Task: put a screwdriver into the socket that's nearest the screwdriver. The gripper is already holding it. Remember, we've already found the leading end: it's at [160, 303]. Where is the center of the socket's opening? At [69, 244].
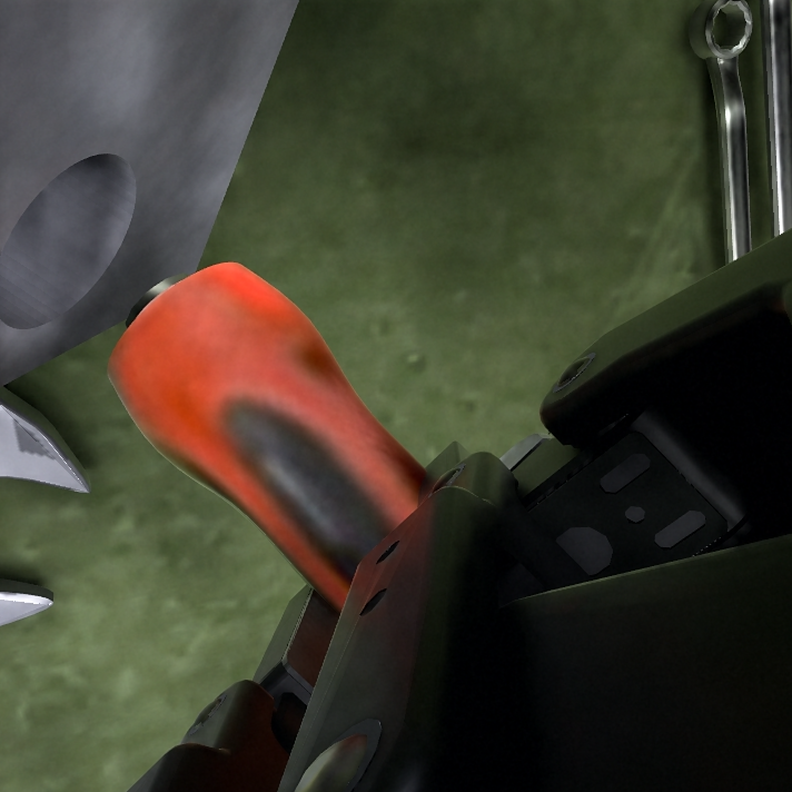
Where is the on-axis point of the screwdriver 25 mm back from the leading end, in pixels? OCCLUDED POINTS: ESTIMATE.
[261, 414]
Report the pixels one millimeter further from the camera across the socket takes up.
3.0
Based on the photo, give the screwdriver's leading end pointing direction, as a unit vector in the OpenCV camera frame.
[-0.68, -0.72, 0.09]
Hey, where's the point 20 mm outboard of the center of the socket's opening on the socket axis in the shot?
[170, 310]
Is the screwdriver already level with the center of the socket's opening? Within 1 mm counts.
No
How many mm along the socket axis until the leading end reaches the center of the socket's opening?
18.2 mm
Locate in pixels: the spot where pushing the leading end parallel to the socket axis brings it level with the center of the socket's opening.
[69, 243]
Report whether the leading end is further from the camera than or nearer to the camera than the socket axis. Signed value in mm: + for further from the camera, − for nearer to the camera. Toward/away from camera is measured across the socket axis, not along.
-0.3
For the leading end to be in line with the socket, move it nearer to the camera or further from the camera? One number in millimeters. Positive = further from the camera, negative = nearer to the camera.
+0.3
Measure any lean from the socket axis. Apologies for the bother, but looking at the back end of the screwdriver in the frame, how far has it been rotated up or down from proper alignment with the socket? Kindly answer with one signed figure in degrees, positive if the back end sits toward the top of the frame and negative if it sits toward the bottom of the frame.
-13.5°
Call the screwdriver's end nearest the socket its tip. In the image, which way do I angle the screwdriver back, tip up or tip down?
Tip down
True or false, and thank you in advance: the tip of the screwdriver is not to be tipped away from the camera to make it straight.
True
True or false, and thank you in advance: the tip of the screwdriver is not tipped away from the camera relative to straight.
False
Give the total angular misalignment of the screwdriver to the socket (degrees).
13.9°
